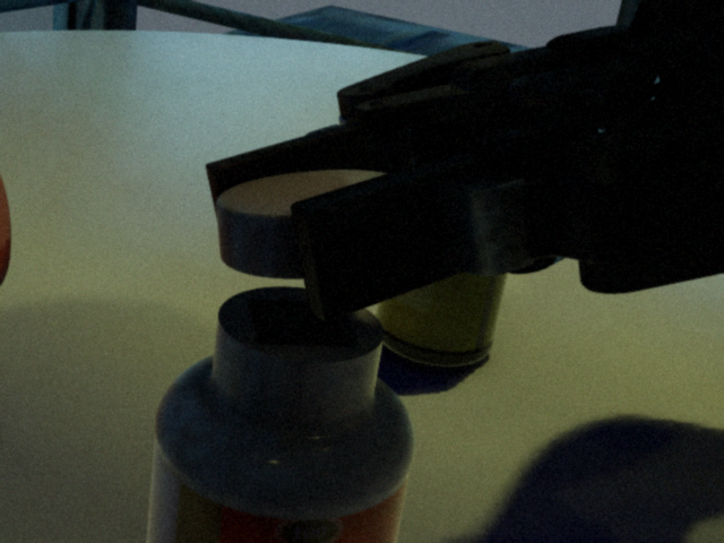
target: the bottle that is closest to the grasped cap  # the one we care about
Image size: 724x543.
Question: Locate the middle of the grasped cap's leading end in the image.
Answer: (319, 249)
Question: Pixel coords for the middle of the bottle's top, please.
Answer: (301, 321)
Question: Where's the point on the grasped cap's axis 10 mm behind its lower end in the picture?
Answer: (315, 201)
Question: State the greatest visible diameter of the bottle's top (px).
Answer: 167
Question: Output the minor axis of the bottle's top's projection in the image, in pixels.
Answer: 73
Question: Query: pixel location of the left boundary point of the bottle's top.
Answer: (218, 310)
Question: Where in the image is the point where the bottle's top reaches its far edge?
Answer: (306, 288)
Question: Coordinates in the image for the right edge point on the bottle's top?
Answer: (384, 333)
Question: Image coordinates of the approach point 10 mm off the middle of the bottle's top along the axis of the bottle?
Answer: (307, 278)
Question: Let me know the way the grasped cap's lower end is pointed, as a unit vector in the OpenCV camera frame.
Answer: [0.06, 0.95, 0.30]
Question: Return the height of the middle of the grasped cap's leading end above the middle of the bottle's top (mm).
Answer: 17
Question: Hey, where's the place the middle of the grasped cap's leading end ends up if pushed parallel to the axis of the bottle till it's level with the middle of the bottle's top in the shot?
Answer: (309, 321)
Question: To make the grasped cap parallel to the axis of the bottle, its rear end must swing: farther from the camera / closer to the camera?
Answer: closer
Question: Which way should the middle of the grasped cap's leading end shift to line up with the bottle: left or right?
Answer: left
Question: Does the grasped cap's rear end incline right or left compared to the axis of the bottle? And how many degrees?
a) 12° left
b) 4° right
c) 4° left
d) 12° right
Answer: a
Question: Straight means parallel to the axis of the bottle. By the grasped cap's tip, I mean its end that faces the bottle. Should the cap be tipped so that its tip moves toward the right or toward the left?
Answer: Its tip should move toward the left.
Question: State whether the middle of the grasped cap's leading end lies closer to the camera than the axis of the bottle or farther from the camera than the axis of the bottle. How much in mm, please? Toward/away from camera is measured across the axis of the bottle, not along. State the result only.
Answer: 0 mm
